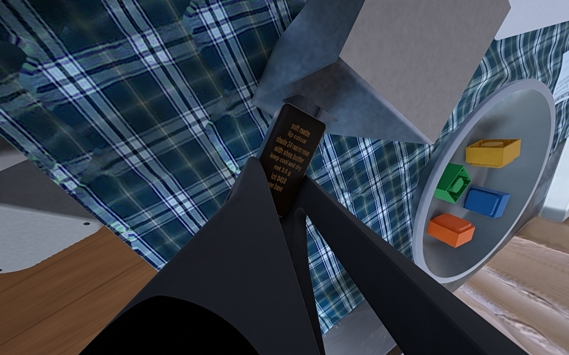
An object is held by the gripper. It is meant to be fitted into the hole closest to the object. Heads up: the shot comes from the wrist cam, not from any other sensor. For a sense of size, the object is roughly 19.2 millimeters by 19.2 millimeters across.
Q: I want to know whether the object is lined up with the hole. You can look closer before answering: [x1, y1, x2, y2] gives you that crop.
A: [270, 70, 400, 200]
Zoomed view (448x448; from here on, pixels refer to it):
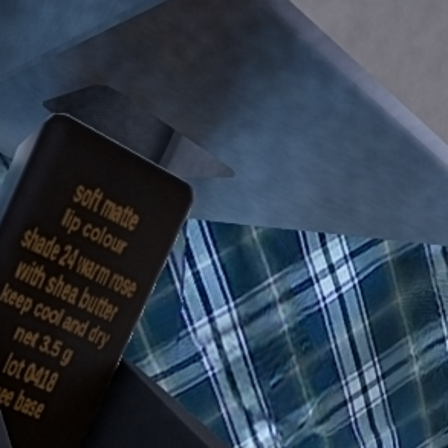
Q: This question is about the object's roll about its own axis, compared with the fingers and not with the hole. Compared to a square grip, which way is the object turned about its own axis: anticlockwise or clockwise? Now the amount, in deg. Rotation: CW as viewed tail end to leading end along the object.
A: Anticlockwise, 7°
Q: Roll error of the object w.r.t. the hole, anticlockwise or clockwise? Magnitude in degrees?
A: Anticlockwise, 10°
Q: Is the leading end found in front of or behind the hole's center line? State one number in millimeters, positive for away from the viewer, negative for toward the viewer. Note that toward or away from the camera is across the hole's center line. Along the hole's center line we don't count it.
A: -0.4
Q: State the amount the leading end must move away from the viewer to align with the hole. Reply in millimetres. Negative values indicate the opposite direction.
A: 0.4
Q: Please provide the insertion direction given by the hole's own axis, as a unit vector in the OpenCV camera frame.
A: [0.42, -0.90, -0.11]
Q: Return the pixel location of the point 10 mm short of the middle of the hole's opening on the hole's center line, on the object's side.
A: x=98, y=214
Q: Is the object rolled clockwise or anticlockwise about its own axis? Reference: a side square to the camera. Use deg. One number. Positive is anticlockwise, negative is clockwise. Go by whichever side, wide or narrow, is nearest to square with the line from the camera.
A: -13
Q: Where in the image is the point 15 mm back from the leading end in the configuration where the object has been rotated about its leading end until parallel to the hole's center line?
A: x=54, y=271
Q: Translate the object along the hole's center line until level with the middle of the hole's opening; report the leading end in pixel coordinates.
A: x=120, y=130
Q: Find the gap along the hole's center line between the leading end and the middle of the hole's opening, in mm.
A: 3.6 mm
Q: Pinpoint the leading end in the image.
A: x=107, y=158
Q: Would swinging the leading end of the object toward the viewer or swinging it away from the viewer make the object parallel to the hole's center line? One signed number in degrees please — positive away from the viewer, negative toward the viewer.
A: -1
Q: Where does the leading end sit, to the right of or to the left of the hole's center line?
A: Left
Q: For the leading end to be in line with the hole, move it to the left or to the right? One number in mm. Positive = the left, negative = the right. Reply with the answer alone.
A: -1.9
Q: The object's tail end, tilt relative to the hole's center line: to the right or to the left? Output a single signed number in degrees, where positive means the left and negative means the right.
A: -1
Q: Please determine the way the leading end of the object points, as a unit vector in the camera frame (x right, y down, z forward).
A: [0.42, -0.91, -0.09]
